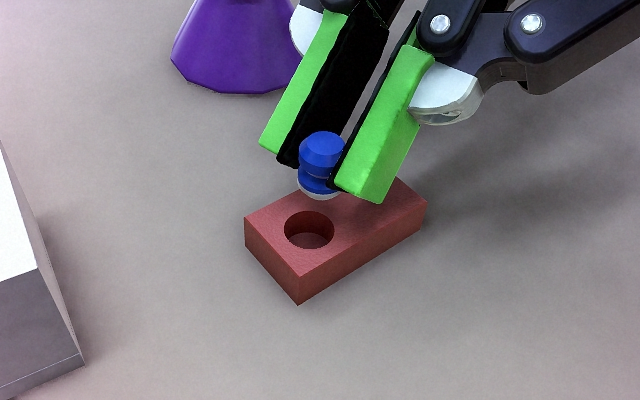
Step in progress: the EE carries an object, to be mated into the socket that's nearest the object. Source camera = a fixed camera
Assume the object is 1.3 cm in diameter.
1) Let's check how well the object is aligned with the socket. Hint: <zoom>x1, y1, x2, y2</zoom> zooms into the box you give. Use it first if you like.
<zoom>220, 110, 400, 290</zoom>
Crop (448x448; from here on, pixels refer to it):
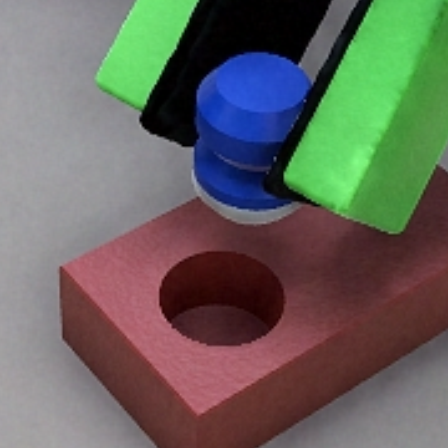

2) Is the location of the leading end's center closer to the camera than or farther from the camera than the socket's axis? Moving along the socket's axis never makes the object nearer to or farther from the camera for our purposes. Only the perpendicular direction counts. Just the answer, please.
Farther

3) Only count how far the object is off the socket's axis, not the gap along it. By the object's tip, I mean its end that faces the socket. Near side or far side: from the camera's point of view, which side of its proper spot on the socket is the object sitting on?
Far side
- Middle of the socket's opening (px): (222, 297)
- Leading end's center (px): (250, 194)
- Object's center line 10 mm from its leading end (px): (257, 126)
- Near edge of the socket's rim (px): (217, 346)
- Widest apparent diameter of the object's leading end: 106 px
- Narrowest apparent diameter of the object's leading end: 74 px
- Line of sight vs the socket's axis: 41 degrees
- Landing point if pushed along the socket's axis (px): (244, 260)
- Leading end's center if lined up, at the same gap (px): (227, 231)
